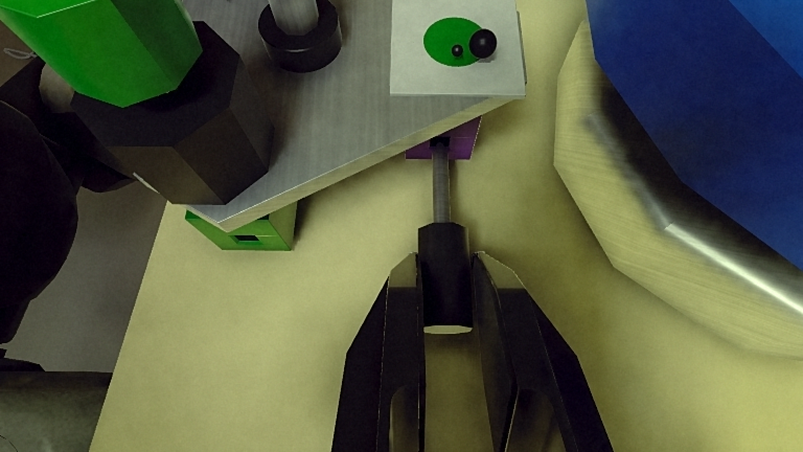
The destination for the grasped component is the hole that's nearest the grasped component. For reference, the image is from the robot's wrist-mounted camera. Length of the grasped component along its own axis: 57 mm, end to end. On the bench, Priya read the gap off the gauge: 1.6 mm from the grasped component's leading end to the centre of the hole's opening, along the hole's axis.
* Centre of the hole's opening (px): (439, 142)
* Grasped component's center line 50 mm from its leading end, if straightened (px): (441, 303)
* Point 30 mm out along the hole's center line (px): (441, 231)
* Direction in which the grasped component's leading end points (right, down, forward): [0.01, -0.93, 0.38]
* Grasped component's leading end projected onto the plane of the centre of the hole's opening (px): (439, 139)
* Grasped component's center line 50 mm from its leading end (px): (444, 303)
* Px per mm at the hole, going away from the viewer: 1.7

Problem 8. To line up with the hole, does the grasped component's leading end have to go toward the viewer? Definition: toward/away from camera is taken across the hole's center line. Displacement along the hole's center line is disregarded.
No

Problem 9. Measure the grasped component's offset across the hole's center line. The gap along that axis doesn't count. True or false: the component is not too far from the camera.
True
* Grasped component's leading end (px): (439, 143)
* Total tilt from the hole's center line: 1°
